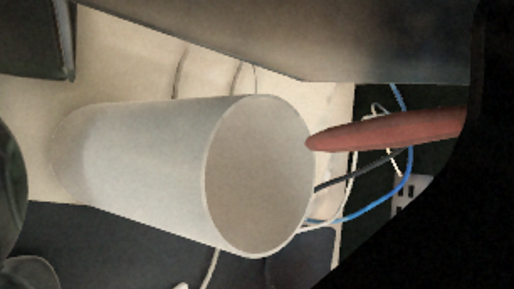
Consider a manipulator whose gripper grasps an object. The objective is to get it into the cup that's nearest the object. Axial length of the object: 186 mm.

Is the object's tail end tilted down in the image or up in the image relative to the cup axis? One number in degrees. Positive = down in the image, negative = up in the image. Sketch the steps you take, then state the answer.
Leading end at [305, 144]
50 mm back along its center line: [406, 128]
If it were straight, that would be at [406, 149]
The difference has a component of 21.1 px up in the image
At about 2.57 px/mm, that's 21.1 / 2.57 = 8.2 mm
Its tail end leans asin(8.2 / 50) = 9° that way, so its leading end points down in the image
Answer: -9

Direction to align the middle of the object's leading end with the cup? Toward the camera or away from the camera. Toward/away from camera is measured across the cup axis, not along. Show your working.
Leading end at [305, 144], cup at [266, 176]
Gap along the axis ≈ 12.9 mm
Pushed straight in, it lands at [284, 142]
Its miss has a component of 14.7 px away from the camera
Scale that way ≈ 1.46 px/mm
Offset = 14.7 / 1.46 = 10.1 mm
Answer: Toward
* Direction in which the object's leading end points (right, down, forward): [-0.81, 0.10, 0.58]
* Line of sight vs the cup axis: 47°
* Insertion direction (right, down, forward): [-0.81, -0.06, 0.59]
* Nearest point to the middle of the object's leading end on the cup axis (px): [288, 179]
